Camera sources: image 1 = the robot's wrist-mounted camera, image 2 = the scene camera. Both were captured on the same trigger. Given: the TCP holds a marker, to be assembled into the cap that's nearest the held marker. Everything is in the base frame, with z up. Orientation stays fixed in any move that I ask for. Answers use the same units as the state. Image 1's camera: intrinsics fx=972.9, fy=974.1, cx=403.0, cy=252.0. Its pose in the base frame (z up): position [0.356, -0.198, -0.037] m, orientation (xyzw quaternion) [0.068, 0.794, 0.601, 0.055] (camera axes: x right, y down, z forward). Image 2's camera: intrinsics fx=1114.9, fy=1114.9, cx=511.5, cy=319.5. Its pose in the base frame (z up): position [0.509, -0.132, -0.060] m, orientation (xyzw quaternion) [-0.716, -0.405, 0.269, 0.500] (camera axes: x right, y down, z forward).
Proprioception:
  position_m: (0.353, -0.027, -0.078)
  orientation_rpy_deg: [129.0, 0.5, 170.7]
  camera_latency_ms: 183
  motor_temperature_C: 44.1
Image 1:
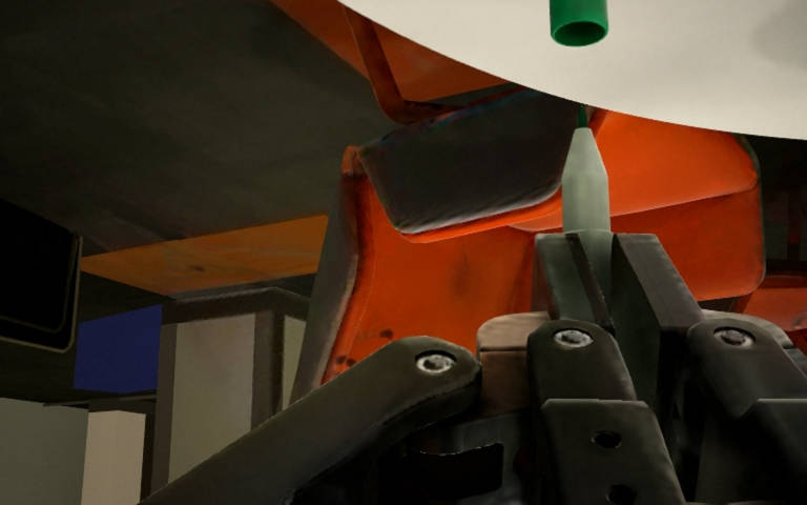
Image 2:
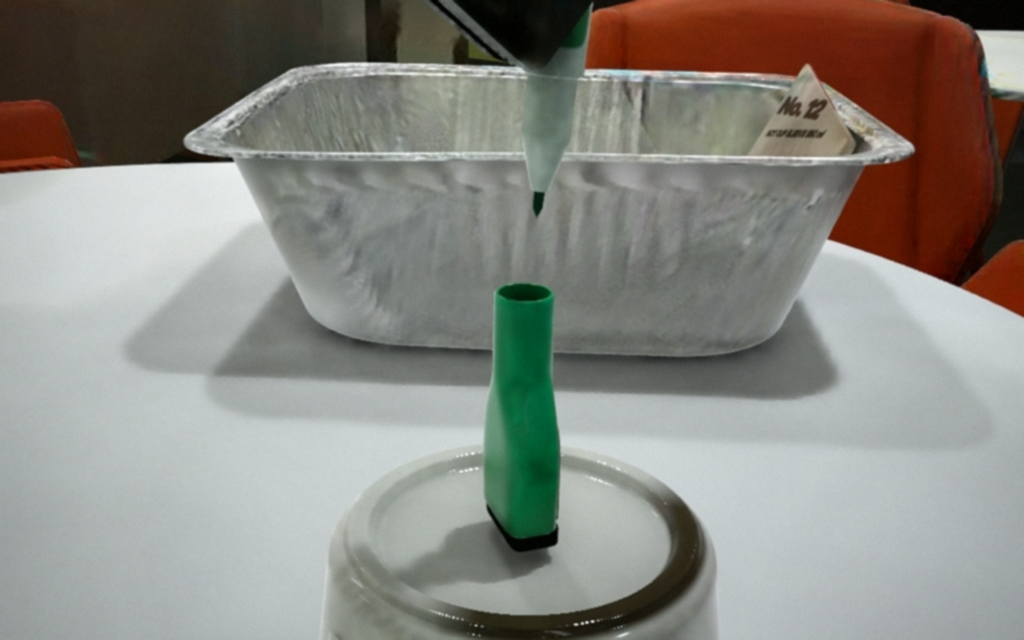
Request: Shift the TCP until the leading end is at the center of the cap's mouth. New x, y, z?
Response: (0.353, -0.029, -0.091)
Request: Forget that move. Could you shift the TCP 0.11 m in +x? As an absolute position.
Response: (0.463, -0.027, -0.078)
